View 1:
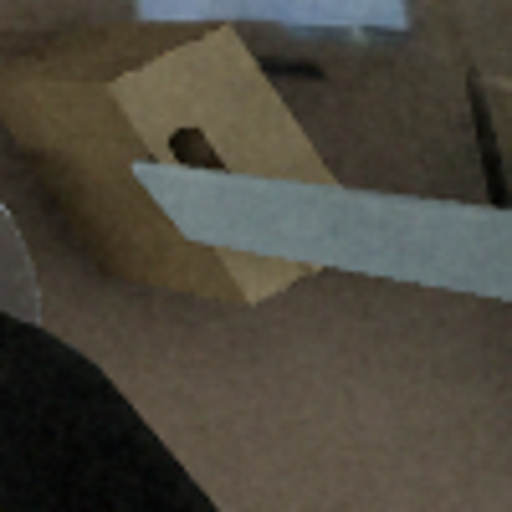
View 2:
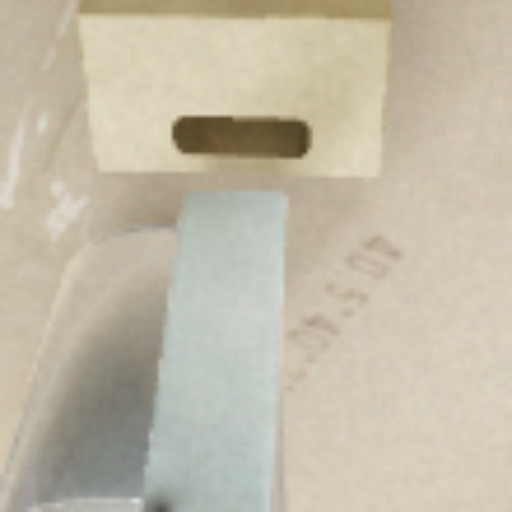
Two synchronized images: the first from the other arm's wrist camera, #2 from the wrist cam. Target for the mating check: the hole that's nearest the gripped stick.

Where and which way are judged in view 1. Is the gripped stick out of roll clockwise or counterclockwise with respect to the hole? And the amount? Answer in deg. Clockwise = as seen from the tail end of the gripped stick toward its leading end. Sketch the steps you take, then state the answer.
Across its leading end, its midline runs from (134, 162) to (194, 238)
Matched to the hole, that would run from (138, 160) to (191, 240)
So it's rolled about 6° counterclockwise
Final answer: 6 degrees counterclockwise

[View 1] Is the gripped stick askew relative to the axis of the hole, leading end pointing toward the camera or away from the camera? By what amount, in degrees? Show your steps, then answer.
Leading end at (164, 200)
50 mm back along its center line: (315, 222)
If it were straight, that would be at (320, 221)
The difference has a component of 5.5 px toward the camera
At about 5.03 px/mm, that's 5.5 / 5.03 = 1.1 mm
Its tail end leans asin(1.1 / 50) = 1° that way, so its leading end points away from the camera
Final answer: 1 degree away

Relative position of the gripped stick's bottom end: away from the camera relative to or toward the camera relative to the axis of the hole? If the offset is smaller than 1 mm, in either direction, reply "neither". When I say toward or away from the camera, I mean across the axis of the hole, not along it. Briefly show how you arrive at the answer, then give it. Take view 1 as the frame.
View 1: leading end at (164, 200), hole at (212, 181)
View 2: leading end at (234, 197), hole at (241, 137)
Let g be the gap along the axis, d the offset away from view 1's camera, and s the offset downward in view 1
s ≈ 5.9 mm
In view 1 it looks -9.6 mm out along the axis: 0.55 g + 0.84 d - 0.01 s = -9.6
In view 2 it looks 11.8 mm out along the axis: 0.61 g - 0.71 d + 0.34 s = 11.8
Solving: g = 1.6 mm, d = -12.4 mm
Final answer: toward
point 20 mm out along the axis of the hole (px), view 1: (272, 187)
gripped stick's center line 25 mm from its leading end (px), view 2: (224, 289)
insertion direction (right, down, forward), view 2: [0.04, -0.72, 0.69]
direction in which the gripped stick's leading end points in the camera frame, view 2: [0.05, -0.74, 0.68]
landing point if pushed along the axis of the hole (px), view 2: (234, 192)
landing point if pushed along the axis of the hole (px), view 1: (160, 199)
